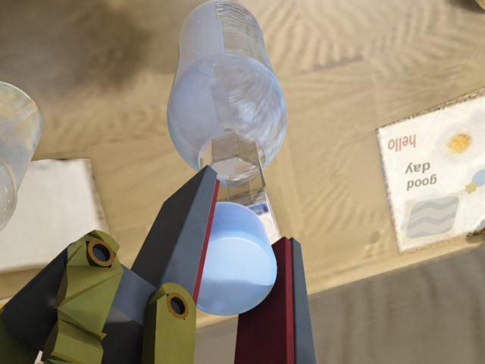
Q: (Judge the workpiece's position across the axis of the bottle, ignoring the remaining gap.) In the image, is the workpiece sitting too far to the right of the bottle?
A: No

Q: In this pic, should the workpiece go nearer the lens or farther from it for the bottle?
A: Nearer

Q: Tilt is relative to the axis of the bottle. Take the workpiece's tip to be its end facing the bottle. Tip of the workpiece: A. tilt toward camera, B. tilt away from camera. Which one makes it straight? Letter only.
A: A

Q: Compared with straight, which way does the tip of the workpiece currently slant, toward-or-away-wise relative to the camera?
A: Away from the camera

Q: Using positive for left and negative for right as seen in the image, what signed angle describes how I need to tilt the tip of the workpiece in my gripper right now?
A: -5°

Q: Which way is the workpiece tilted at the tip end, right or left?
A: Left

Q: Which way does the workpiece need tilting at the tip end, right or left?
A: Right
